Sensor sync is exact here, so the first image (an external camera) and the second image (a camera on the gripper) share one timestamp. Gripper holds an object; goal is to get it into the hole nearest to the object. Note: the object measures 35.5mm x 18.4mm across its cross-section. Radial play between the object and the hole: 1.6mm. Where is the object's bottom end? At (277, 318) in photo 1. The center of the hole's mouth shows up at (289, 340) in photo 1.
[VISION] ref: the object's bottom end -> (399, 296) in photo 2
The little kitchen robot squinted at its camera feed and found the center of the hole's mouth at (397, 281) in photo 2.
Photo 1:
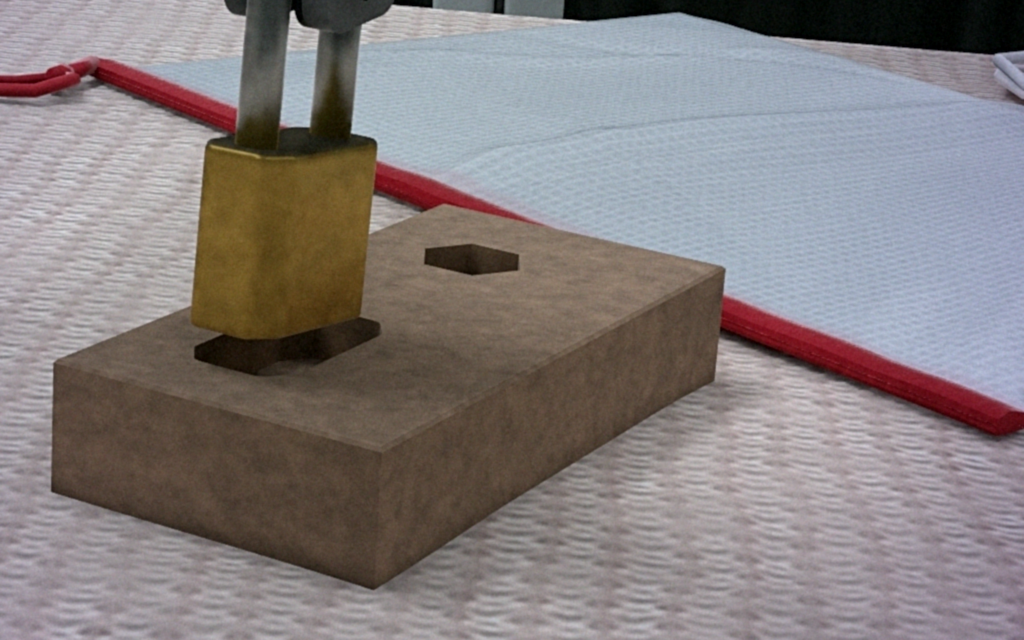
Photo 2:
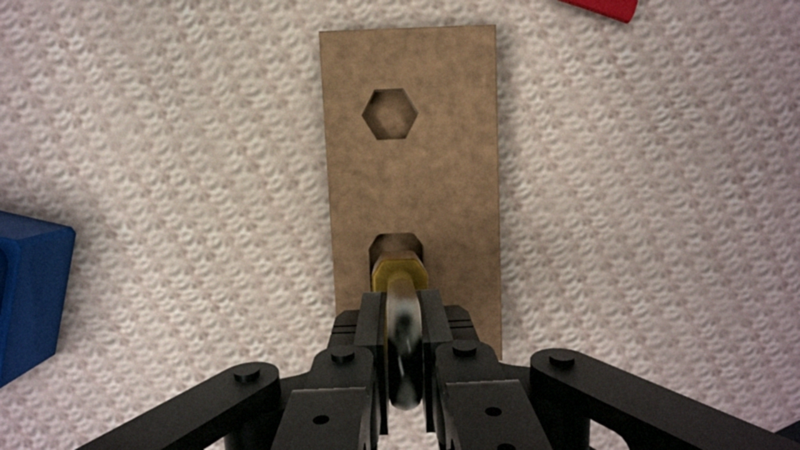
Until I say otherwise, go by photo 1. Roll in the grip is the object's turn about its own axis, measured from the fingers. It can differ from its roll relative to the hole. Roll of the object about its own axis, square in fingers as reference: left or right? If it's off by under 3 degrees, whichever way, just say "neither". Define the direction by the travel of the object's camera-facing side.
neither
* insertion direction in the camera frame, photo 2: [-0.03, -0.14, 0.99]

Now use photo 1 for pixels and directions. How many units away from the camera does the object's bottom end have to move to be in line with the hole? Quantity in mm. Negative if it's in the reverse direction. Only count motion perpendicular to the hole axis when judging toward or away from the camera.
+4.0

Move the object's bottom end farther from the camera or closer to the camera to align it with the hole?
farther
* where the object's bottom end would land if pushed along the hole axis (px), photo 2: (398, 293)
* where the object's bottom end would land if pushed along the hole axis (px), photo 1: (275, 347)

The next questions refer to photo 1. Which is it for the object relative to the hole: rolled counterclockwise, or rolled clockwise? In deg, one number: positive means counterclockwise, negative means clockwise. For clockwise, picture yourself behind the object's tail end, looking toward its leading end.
-1

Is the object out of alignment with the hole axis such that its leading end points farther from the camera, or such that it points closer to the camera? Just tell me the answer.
closer

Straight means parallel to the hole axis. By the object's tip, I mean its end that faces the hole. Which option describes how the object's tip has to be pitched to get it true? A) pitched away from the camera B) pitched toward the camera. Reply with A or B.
A

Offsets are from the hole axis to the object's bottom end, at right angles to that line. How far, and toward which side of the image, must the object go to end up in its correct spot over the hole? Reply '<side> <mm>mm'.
right 2.3mm
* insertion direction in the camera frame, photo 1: [-0.07, 0.95, 0.31]

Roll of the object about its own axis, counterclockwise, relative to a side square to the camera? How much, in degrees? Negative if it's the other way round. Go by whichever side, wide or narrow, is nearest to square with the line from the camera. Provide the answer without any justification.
-34
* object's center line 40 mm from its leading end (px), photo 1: (298, 91)

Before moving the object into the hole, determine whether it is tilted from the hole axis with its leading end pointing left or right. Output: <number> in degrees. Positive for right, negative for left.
-3

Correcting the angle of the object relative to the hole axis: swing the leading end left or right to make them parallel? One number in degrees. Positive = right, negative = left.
+3
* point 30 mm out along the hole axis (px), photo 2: (399, 303)
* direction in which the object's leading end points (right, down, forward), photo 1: [-0.11, 0.97, 0.23]
